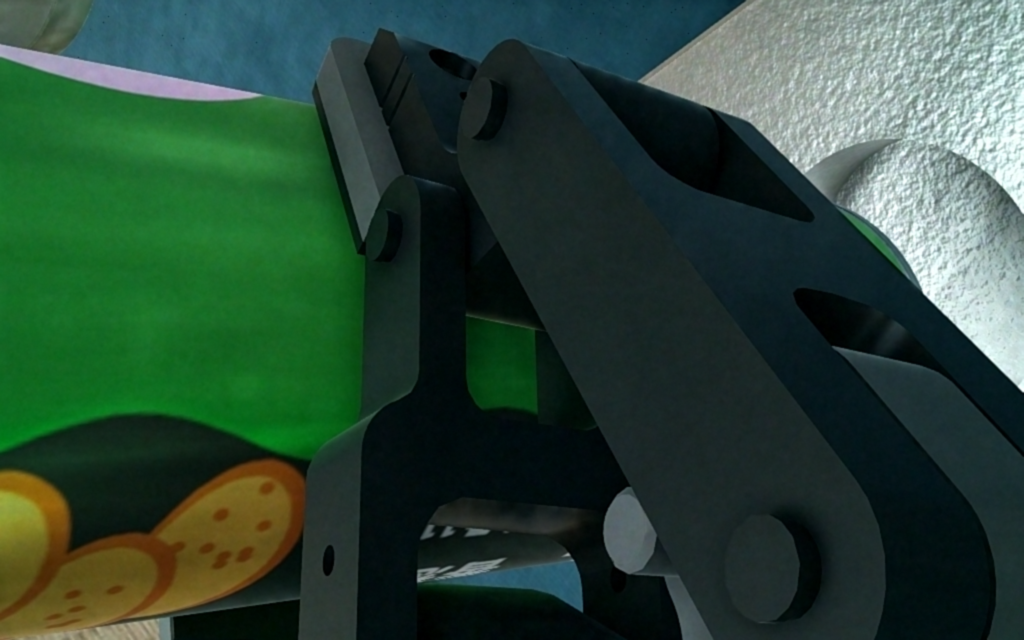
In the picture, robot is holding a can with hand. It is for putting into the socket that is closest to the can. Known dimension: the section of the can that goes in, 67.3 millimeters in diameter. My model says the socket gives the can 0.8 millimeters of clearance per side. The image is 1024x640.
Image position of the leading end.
(781,362)
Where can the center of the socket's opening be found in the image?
(890,290)
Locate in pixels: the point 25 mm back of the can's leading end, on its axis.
(700,360)
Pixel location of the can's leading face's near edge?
(931,311)
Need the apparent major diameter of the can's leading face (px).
334
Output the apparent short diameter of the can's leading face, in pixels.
278
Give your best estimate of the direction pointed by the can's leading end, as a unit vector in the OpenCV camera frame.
[0.77, 0.04, 0.64]
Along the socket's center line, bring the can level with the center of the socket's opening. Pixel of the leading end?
(888,322)
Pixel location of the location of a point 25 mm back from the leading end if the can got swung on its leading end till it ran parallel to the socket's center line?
(707,390)
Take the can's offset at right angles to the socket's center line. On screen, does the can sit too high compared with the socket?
No
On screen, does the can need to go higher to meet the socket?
Yes
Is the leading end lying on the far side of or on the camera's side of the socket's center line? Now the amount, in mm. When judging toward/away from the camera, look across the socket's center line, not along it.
3.3 mm to the far side
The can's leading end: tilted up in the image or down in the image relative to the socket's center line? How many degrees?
13° down
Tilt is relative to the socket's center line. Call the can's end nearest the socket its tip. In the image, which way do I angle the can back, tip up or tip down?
Tip up
